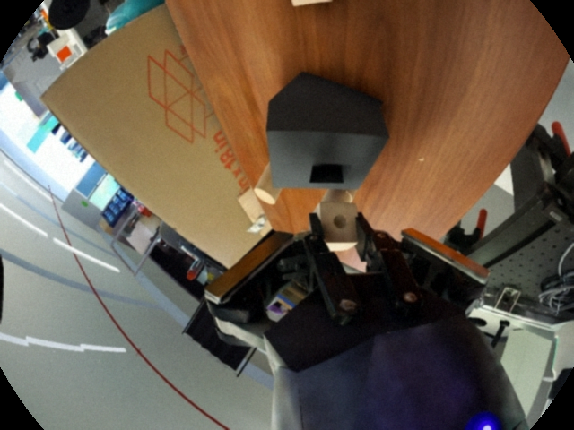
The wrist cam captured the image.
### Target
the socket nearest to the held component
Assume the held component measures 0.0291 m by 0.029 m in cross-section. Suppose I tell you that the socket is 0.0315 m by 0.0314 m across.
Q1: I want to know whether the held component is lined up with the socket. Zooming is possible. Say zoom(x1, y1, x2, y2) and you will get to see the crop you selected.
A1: zoom(250, 130, 380, 260)
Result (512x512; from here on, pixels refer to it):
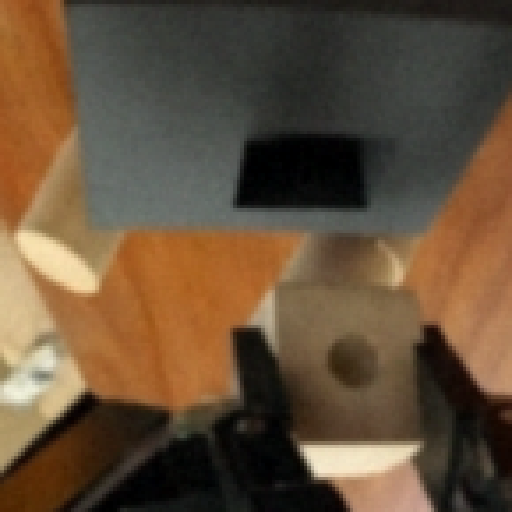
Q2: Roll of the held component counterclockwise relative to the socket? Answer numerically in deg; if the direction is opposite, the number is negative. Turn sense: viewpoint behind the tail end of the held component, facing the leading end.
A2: -6
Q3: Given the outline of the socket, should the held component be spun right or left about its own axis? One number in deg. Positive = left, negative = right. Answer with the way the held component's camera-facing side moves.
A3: +6
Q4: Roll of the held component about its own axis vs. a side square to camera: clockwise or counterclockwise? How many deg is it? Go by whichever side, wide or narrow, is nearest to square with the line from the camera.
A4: 19° clockwise
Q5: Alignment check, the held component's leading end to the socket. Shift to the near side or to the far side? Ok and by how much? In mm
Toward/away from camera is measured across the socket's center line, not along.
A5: 0.5 mm to the near side
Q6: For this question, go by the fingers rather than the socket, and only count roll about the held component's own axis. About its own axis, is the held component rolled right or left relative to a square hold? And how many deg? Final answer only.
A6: 9° right
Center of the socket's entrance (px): (312, 175)
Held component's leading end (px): (324, 312)
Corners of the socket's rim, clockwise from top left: (246, 132), (400, 138), (366, 211), (232, 208)
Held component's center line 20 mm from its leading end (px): (331, 409)
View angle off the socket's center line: 59°
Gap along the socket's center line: 31.4 mm
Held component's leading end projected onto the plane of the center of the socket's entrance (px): (313, 176)
